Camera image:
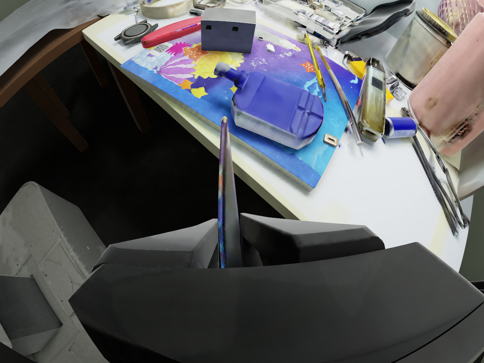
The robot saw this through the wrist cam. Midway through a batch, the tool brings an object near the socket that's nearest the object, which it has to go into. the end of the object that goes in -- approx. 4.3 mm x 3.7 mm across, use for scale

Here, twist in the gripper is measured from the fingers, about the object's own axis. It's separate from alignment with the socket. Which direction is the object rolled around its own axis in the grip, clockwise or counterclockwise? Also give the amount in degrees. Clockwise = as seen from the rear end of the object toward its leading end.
Can't tell exactly from this view: probably between 31.0 degrees clockwise and 30.0 degrees counterclockwise. A closer look or another angle would help.
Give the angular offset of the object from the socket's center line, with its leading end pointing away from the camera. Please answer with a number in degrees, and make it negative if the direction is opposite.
-13.5
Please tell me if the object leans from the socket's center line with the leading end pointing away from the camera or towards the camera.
Towards
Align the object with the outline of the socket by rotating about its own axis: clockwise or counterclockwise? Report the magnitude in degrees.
Hard to tell from this view: somewhere between 3.0 degrees clockwise and 57.0 degrees counterclockwise. A closer look or another angle would help.
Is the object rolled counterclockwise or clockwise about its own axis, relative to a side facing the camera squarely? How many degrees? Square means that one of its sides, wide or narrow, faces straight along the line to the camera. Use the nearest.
Unclear from this view: probably between 34.0 degrees clockwise and 27.0 degrees counterclockwise. I'd look again from closer, or from another side.
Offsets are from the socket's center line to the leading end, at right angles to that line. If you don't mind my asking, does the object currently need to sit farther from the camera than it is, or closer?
farther
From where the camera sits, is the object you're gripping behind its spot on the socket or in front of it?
In front
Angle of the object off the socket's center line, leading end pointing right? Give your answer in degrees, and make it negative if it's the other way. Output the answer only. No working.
-7.3
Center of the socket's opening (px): (235, 28)
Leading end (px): (224, 116)
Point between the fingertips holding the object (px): (228, 228)
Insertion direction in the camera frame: [0.03, -0.93, 0.37]
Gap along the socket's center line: 111.1 mm
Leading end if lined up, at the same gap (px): (224, 124)
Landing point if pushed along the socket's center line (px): (235, 22)
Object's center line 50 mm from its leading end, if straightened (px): (217, 204)
